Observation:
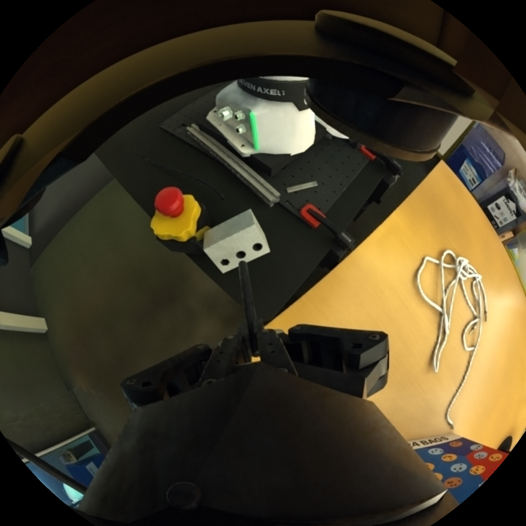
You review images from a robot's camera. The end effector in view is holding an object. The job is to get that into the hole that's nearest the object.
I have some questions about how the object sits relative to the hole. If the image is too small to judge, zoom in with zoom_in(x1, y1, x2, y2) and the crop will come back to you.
zoom_in(180, 210, 280, 310)
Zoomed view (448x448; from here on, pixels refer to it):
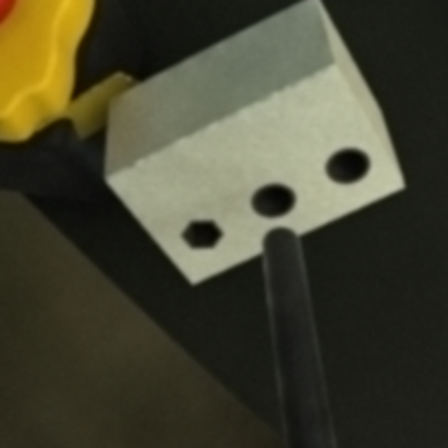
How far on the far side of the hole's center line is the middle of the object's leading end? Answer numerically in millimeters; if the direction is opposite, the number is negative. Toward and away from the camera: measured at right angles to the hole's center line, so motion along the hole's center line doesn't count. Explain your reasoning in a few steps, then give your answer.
Leading end at (280, 237), hole at (273, 201)
Gap along the axis ≈ 19.9 mm
Pushed straight in, it lands at (272, 190)
Its miss has a component of 10.5 px to the near side
Scale that way ≈ 2.78 px/mm
Offset = 10.5 / 2.78 = 3.8 mm
=> -3.8
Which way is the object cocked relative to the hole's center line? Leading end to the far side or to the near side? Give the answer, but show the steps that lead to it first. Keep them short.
If it were straight, the object would be seen about 42° from end-on
It's seen about 35° from end-on
Its tail end leans 42 - 35 = 7° to the near side, so its leading end points to the far side
=> Far side
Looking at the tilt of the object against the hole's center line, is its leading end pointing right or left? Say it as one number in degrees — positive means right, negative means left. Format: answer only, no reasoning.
+1
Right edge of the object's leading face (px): (297, 235)
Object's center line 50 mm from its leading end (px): (298, 366)
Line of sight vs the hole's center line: 40 deg
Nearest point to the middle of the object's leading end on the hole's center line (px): (281, 248)
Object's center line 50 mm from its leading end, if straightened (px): (303, 384)
